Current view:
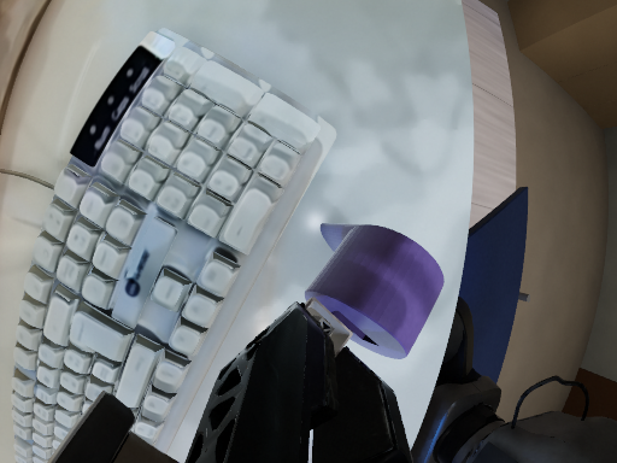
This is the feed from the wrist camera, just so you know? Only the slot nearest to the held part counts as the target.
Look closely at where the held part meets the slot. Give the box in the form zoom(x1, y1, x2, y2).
zoom(250, 230, 420, 400)
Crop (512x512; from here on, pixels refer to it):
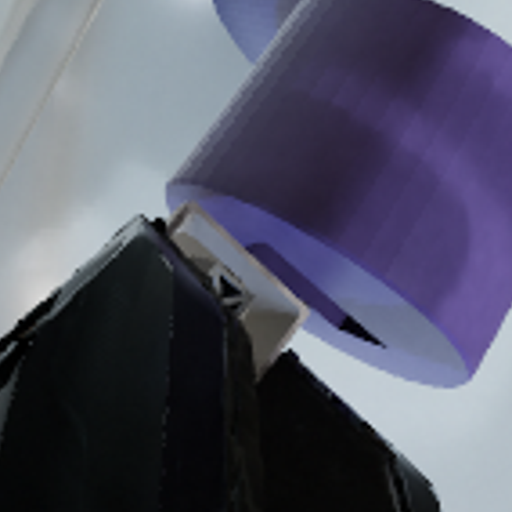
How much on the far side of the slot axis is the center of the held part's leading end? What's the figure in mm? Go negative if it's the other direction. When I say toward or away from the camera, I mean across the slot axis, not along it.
1.1
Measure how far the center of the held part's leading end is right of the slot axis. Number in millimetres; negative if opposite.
-10.9
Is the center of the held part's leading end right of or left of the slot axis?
left
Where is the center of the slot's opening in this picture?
[310, 294]
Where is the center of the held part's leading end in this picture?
[237, 254]
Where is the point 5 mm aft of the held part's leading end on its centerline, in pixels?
[215, 283]
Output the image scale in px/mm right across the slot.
7.6
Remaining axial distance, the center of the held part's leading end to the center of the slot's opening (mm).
0.6 mm
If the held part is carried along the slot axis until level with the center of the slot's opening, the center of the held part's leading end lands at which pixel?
[240, 250]
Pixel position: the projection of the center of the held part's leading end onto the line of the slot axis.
[307, 298]
